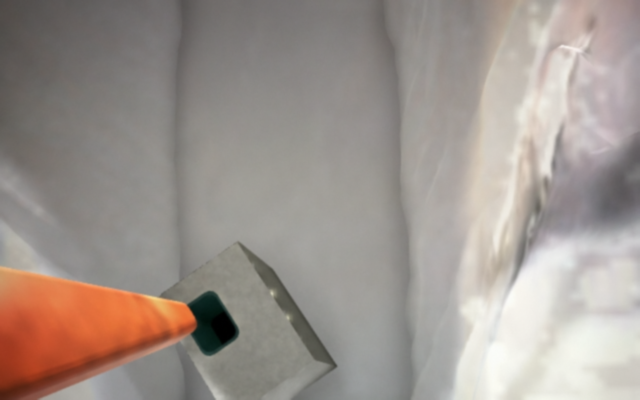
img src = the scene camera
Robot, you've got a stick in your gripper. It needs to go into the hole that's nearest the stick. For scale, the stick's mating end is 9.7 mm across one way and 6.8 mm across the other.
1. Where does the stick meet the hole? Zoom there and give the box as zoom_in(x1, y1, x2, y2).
zoom_in(90, 210, 280, 400)
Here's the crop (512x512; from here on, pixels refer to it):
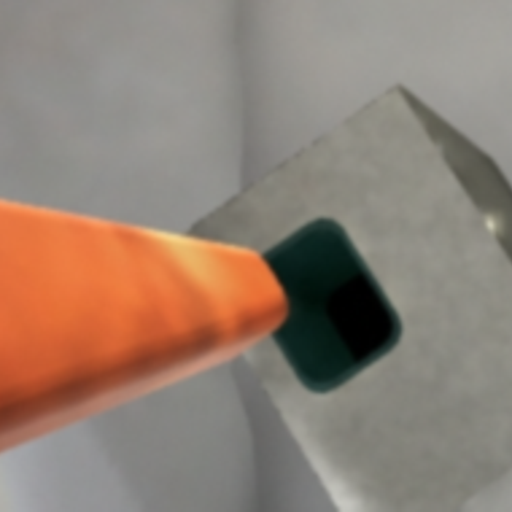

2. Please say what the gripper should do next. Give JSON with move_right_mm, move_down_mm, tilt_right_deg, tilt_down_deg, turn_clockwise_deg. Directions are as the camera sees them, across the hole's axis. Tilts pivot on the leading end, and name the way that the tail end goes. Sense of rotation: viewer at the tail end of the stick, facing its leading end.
{"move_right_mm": -2.5, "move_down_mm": -2.5, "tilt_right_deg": 0, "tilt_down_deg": -6, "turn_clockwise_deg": -1}

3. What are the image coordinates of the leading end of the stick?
[242, 303]

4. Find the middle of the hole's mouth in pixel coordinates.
[322, 304]

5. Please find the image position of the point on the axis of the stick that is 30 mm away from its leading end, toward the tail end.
[89, 313]

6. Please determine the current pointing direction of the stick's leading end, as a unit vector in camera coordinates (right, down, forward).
[0.12, 0.13, 0.98]

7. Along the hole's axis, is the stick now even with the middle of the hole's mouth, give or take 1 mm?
no

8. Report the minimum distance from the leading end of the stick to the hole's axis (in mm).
3.5 mm
